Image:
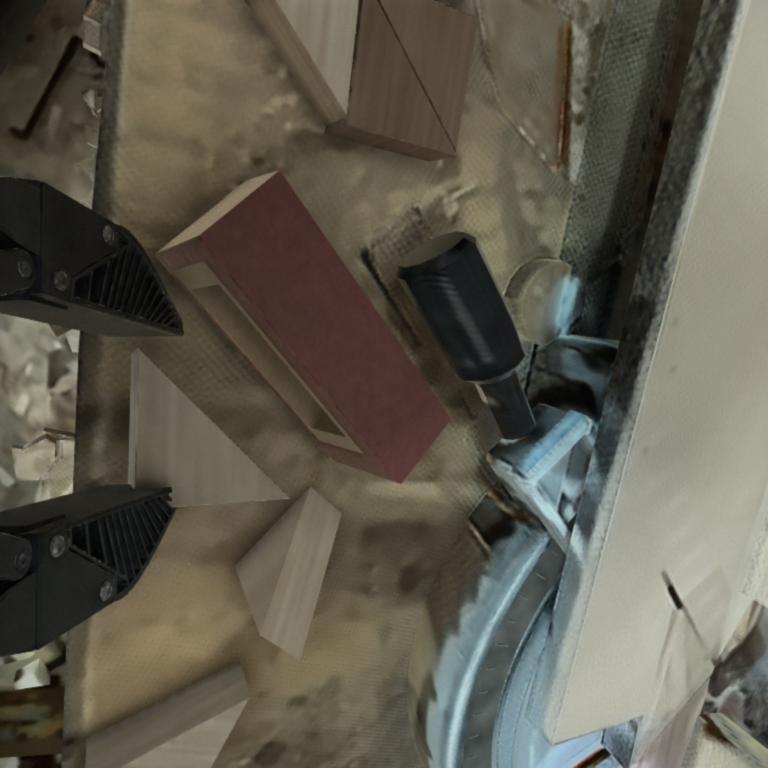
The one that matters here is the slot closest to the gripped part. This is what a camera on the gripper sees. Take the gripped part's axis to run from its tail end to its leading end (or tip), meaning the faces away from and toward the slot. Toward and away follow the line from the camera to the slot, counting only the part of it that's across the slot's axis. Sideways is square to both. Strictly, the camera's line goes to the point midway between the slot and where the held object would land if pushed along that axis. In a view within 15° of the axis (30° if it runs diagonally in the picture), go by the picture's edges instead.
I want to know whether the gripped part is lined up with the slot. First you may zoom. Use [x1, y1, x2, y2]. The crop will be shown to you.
[10, 140, 400, 530]
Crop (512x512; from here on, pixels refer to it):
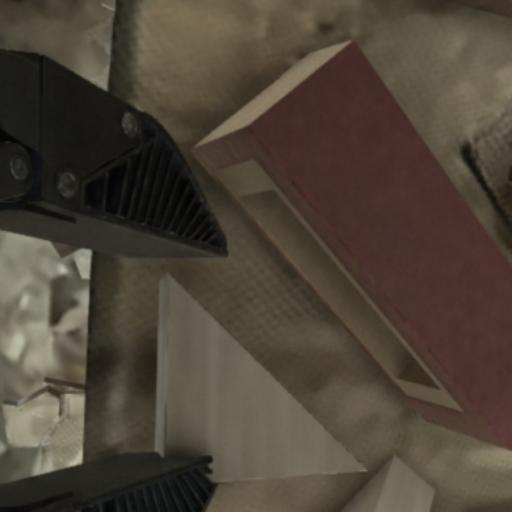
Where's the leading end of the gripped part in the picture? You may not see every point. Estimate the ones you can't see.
x=264, y=376
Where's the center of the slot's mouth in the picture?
x=342, y=296
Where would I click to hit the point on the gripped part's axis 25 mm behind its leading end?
x=191, y=447
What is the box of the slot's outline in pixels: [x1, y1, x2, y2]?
[238, 189, 441, 390]
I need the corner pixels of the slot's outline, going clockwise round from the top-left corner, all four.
x=238, y=196, x=273, y=189, x=441, y=390, x=395, y=378
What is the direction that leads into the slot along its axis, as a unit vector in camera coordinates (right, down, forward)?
[0.60, -0.70, 0.39]
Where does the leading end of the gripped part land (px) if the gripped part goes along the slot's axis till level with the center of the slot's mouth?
x=345, y=294
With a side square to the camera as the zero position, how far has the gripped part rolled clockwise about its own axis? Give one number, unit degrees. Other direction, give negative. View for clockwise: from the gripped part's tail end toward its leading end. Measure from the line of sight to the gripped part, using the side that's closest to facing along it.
9.3
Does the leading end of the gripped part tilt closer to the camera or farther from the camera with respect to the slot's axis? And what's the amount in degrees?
Closer, 1.1 deg
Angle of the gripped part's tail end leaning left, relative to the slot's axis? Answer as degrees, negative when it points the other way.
1.0
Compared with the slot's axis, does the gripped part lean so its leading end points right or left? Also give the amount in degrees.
Right, 1.0 deg
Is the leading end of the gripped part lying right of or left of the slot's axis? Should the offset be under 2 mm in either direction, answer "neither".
neither
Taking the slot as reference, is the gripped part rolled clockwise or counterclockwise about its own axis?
Counterclockwise
